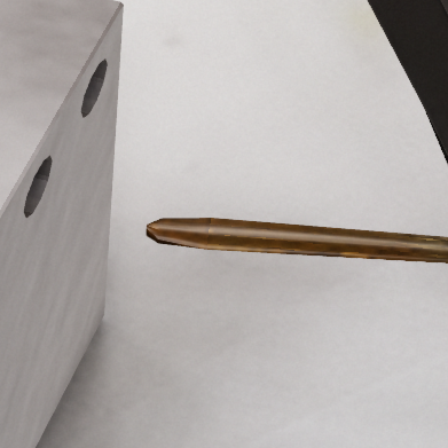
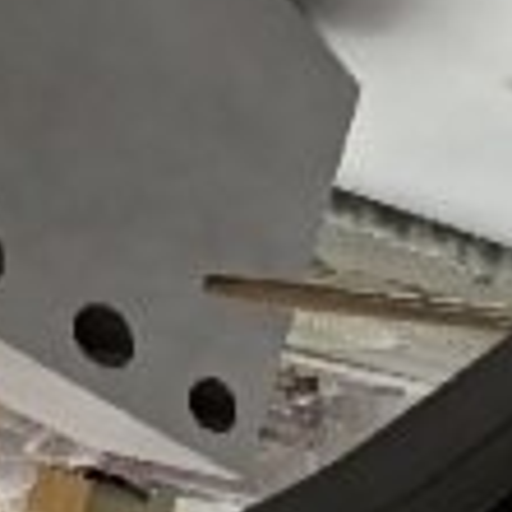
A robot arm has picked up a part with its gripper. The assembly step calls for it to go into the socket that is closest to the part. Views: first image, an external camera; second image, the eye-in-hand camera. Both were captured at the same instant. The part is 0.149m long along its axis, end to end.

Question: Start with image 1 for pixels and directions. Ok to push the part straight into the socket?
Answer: No. Swing the part's rear end 10 degrees toward the bottom of the picture and 6 degrees to the near side, pivoting on its leading end. Move the part 2 mm toward the top of the picture and 8 mm to the near side. Then push it straight in.
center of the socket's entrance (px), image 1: (38, 187)
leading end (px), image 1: (146, 230)
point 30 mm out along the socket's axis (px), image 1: (225, 232)
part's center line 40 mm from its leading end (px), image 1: (404, 246)
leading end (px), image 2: (208, 285)
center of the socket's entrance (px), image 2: (104, 336)
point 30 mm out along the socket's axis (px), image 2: (307, 368)
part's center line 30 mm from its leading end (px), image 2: (407, 309)
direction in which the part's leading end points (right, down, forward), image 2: [-0.70, -0.05, 0.71]
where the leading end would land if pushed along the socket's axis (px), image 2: (102, 272)
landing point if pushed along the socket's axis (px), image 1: (45, 205)

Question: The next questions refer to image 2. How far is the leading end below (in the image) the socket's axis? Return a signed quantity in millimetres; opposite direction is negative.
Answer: -8

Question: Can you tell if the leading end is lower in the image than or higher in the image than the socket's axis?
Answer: higher
